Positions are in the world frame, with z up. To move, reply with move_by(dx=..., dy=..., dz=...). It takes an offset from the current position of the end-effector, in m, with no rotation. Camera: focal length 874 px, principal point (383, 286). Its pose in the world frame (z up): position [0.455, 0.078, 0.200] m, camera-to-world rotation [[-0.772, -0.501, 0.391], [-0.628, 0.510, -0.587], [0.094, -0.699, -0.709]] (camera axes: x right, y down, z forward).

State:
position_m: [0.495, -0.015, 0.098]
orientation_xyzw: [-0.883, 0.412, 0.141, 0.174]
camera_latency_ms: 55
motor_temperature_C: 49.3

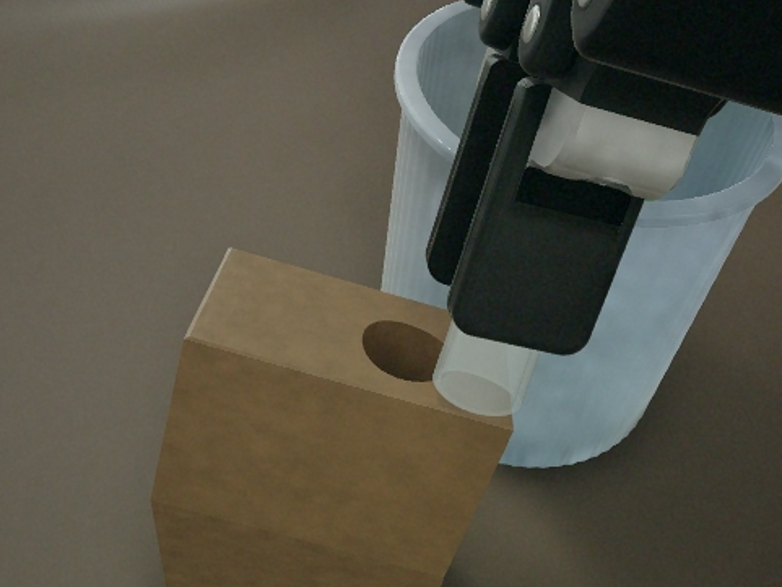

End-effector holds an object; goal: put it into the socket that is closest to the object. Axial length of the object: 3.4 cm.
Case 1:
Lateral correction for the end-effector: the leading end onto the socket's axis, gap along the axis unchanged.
move_by(dx=0.015, dy=-0.002, dz=-0.001)
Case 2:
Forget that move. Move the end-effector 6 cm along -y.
move_by(dx=0.000, dy=-0.060, dz=0.000)
